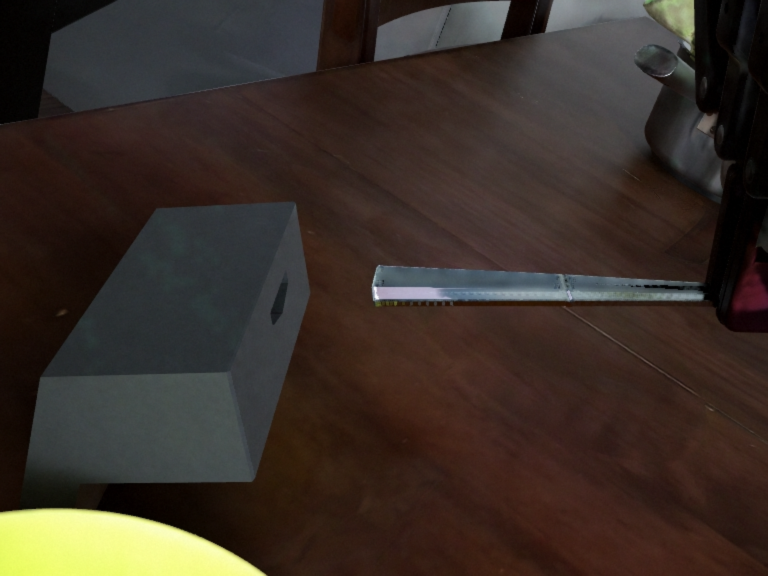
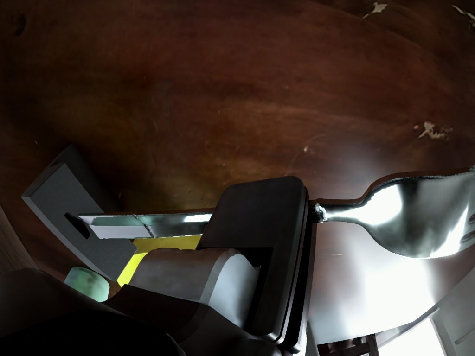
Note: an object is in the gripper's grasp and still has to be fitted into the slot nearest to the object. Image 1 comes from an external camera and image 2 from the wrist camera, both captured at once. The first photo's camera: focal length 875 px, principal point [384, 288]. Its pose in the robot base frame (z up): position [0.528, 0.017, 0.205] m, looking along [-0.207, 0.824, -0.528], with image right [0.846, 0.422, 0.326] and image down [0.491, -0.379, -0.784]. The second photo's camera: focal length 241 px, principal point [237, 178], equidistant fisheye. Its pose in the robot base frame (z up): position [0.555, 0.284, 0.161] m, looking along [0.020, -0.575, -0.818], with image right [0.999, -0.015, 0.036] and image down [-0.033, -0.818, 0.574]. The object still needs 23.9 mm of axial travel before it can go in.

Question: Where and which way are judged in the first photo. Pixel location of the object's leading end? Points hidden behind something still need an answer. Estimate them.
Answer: [371, 287]
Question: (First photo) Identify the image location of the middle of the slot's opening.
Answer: [280, 301]
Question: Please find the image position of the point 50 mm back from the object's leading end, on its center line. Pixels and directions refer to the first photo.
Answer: [565, 290]
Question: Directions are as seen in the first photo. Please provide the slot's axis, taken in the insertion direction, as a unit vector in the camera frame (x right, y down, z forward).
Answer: [-0.99, 0.04, 0.12]
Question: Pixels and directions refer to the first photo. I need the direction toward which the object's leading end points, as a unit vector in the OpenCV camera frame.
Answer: [-1.00, -0.01, 0.04]
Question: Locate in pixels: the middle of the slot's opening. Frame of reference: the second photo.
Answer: [79, 223]
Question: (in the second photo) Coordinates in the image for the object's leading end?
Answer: [89, 225]
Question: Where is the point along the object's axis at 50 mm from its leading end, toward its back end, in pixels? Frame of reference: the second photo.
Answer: [145, 224]
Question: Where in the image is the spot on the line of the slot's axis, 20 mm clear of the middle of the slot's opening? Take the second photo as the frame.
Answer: [91, 227]
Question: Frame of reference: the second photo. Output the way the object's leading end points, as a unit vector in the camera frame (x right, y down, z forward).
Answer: [-0.86, 0.15, 0.48]
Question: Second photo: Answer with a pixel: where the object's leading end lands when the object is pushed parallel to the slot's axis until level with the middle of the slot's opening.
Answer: [74, 221]
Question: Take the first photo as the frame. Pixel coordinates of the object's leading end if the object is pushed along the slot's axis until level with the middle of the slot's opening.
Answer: [282, 291]
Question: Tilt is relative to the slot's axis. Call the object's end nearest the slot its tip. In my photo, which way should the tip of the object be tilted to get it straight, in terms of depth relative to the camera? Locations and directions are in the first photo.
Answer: Away from the camera
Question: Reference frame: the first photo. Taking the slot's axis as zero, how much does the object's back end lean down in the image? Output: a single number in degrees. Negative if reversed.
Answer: +3
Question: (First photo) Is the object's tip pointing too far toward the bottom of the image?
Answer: No
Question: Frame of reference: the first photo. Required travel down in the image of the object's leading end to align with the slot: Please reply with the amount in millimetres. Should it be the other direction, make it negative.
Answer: +3
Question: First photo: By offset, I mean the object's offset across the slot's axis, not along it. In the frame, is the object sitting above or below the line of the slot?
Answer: Above
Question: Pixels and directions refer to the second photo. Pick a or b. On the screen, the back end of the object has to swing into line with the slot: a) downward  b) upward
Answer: a
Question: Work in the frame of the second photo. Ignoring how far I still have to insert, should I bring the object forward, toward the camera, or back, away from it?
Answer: I should bring it back.
